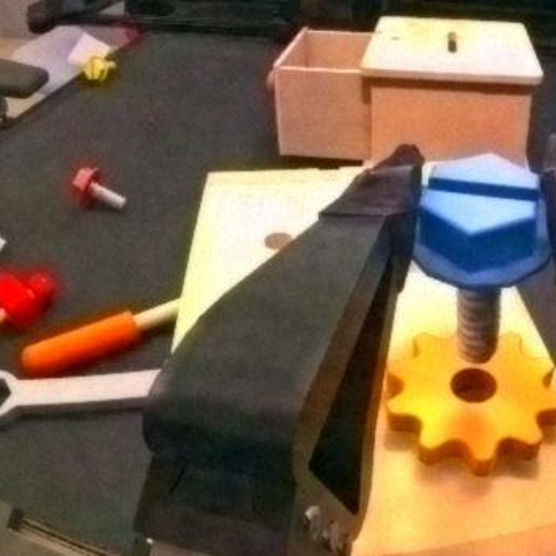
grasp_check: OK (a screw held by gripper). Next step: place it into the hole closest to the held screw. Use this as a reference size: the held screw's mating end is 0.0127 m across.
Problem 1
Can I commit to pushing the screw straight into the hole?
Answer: No. Tilt the screw's back end 3° right and 8° farther from the camera, pivoting on its lower end. Then push it straight in.
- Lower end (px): (477, 348)
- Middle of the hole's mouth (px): (473, 385)
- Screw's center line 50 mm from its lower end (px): (480, 219)
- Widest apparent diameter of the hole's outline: 46 px
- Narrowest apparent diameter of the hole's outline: 34 px
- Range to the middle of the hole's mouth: 18.3 cm
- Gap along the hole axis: 0.0167 m
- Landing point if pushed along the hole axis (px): (472, 384)
